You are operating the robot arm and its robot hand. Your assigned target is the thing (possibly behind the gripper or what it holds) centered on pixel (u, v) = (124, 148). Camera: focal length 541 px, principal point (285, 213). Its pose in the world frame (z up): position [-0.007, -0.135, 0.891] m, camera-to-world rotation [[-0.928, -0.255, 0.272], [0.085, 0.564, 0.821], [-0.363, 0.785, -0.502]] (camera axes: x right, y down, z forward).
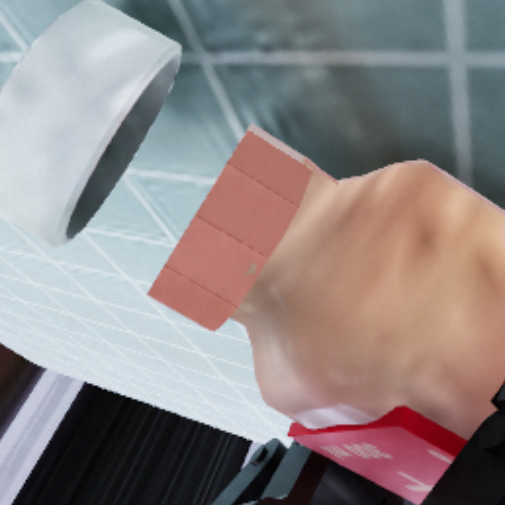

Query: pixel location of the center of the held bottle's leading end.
(198, 208)
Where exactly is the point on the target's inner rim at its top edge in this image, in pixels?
(178, 60)
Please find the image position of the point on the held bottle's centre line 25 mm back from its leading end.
(314, 276)
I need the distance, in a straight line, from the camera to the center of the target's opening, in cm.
10.3 cm
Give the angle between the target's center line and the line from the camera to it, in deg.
82
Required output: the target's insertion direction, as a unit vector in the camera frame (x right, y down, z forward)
[-0.85, -0.50, -0.17]
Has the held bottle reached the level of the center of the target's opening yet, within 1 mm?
no
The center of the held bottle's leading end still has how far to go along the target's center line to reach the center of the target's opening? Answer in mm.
17 mm
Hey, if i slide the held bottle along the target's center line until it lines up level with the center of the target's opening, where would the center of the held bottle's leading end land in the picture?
(115, 160)
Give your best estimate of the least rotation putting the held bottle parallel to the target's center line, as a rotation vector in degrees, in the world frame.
[-1, -1, -1]
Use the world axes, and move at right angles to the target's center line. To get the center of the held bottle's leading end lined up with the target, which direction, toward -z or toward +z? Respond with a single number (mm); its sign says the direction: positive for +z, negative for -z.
-4
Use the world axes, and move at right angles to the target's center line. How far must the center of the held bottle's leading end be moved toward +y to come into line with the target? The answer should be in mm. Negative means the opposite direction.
+1
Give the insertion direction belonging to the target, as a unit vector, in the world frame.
[0.87, -0.50, 0.00]
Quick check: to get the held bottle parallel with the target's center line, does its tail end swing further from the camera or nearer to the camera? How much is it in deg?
1° further
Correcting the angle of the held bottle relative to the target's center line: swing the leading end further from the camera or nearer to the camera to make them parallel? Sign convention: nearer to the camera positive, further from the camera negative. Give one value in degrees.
+1
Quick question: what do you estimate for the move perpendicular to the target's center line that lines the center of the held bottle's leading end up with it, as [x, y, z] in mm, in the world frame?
[0.6, 1.1, -3.6]
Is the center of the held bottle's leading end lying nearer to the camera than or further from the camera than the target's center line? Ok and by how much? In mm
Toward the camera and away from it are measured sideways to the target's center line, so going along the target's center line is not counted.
Hard to tell from this view: probably between 12 mm nearer and 1 mm nearer. I'd look again from closer, or from another side.
